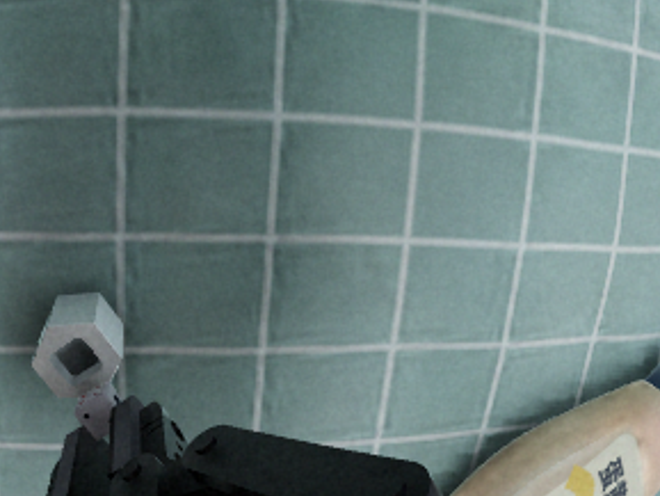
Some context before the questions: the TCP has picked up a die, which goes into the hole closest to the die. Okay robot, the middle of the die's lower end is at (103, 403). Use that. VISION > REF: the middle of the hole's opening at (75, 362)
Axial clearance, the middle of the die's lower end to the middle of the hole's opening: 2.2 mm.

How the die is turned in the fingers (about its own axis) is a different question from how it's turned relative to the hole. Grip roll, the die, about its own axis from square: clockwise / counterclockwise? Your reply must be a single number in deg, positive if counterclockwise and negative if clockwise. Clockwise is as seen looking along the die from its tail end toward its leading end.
-1
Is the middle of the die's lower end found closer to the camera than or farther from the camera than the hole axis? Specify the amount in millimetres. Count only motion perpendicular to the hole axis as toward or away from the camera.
farther, 11 mm
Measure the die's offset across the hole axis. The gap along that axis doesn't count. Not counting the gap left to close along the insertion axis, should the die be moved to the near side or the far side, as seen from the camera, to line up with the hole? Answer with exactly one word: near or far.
near
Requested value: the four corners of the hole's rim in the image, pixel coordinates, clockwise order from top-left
(46, 357), (80, 334), (105, 366), (72, 388)
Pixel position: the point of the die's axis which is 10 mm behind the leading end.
(99, 417)
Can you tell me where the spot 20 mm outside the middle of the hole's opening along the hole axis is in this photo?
(69, 394)
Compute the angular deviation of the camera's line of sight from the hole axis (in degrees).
25°
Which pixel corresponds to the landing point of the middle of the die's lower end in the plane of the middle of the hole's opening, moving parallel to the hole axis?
(103, 399)
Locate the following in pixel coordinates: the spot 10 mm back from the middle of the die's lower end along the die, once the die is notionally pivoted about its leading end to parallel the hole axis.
(101, 419)
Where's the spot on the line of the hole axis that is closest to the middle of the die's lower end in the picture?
(75, 365)
